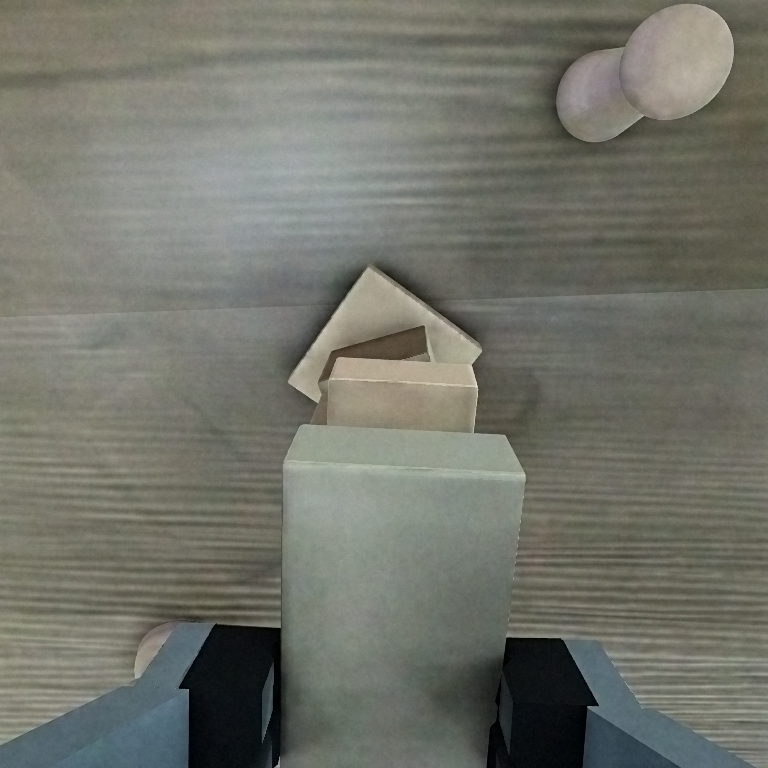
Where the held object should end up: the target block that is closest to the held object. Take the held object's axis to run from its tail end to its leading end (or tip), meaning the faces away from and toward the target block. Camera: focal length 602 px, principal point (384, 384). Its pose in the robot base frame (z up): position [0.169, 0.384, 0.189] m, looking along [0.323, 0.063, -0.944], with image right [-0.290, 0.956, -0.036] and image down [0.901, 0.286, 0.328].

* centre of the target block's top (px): (393, 524)
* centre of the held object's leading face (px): (390, 615)
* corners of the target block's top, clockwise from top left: (325, 376), (481, 385), (452, 650), (320, 641)
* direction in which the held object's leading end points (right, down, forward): [0.01, -0.26, 0.96]
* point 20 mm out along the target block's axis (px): (391, 587)
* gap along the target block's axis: 31.7 mm
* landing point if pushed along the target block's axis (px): (394, 507)
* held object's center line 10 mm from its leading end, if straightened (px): (388, 666)

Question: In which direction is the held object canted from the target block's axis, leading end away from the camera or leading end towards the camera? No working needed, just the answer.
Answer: away

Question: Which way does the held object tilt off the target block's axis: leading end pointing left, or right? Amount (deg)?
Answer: left, 1°

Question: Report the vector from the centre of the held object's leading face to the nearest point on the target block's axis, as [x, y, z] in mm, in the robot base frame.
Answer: [3.9, 1.1, 0.0]

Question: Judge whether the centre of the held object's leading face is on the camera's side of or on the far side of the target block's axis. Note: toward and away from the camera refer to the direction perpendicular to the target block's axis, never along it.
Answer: camera's side

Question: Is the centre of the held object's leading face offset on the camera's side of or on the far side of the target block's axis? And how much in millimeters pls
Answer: camera's side, 4.0 mm

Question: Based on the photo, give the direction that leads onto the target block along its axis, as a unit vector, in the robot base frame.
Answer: [0.00, 0.00, -1.00]

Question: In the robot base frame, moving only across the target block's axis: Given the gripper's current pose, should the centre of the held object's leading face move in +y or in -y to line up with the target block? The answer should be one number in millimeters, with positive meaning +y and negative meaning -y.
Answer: 1.1

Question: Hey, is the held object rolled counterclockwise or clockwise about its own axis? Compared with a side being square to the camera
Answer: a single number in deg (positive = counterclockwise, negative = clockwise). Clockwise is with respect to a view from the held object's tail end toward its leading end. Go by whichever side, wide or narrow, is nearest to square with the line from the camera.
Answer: -3

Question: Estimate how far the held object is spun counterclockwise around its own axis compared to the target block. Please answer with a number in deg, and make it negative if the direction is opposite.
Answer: 0
